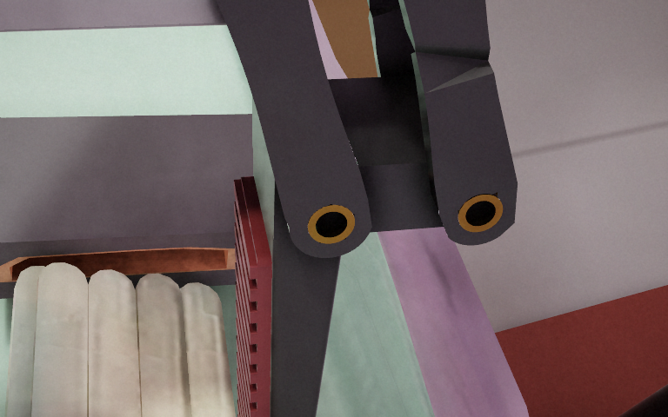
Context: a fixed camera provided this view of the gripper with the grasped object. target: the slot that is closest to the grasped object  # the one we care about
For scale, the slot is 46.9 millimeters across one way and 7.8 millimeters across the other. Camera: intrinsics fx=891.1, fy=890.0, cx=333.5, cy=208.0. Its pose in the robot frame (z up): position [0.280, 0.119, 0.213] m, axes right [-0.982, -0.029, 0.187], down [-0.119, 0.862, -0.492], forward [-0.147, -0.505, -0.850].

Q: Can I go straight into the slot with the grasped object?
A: No. Twist the grasped object 17° anticlockwise, as seen from its rear end. Then guide it straight in.

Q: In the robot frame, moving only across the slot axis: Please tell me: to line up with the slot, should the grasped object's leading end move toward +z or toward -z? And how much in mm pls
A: +z, 0.7 mm

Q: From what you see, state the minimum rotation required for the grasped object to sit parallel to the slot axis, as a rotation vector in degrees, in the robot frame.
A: [-1, 0, 1]

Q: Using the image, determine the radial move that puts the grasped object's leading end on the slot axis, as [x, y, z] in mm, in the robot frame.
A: [0.3, -0.1, 0.7]

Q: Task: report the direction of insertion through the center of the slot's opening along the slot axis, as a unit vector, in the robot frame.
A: [0.18, -0.95, -0.24]
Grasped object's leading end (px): [123, 275]
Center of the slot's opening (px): [121, 263]
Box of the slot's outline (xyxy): [9, 249, 228, 280]
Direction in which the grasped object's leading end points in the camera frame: [-0.18, -0.71, 0.68]
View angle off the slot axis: 50°
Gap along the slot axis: 3.0 mm
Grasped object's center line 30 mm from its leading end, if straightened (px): [128, 393]
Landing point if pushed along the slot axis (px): [122, 265]
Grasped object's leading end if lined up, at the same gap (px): [122, 273]
